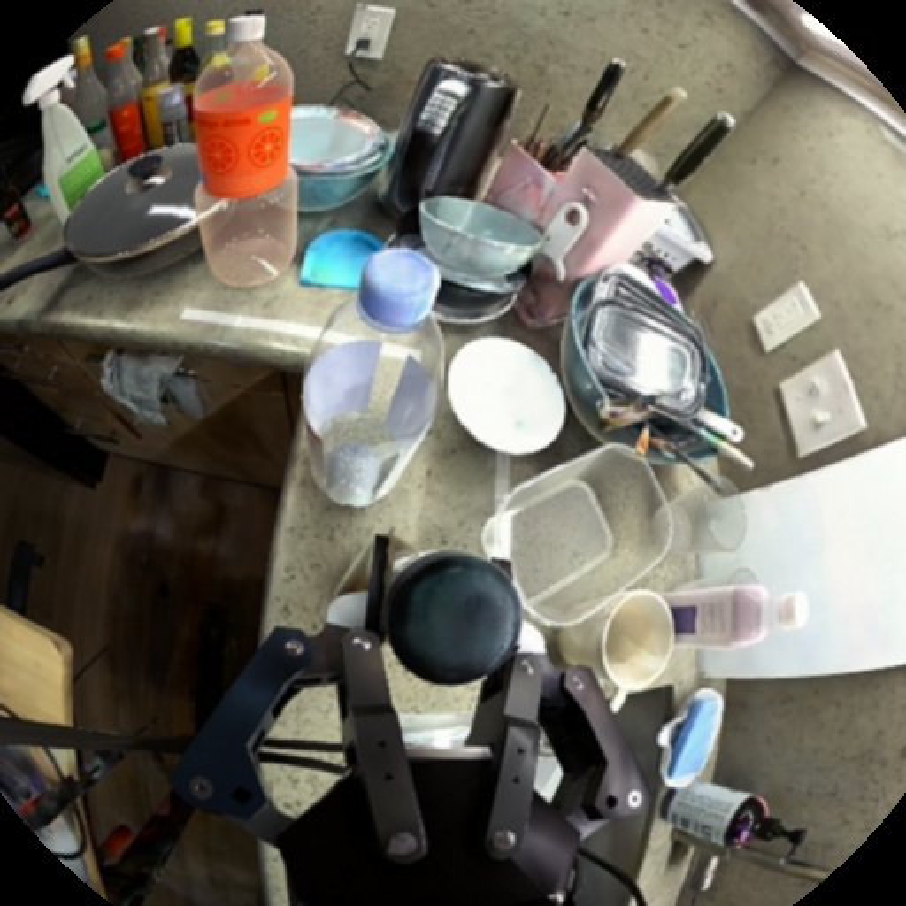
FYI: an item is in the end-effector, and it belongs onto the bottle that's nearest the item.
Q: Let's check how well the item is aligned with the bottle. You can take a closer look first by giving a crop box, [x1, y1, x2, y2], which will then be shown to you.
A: [350, 500, 590, 740]
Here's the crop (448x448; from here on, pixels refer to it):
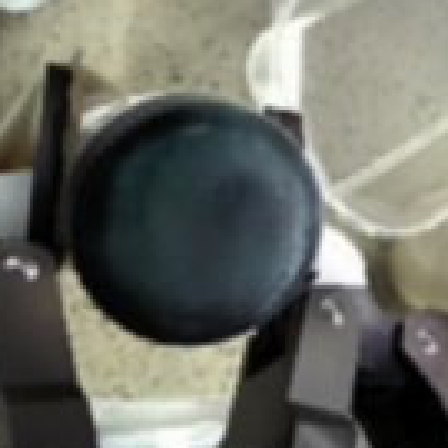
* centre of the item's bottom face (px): (182, 208)
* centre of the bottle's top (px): (163, 177)
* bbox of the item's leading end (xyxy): [63, 91, 293, 315]
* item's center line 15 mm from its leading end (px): (204, 234)
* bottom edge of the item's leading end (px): (176, 315)
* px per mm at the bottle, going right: 4.8
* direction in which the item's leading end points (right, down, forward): [-0.24, 0.12, 0.96]
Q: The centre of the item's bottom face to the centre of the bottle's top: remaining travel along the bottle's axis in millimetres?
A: Unclear from nearly end-on: roughly 15 to 32 mm. A look from the side would settle it.
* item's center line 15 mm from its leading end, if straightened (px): (210, 213)
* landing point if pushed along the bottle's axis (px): (149, 202)
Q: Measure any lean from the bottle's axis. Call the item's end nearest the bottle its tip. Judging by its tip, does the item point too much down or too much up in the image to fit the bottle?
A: up
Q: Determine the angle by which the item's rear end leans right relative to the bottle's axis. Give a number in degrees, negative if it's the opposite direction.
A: -3
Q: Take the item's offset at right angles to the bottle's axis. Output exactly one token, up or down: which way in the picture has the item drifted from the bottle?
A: down
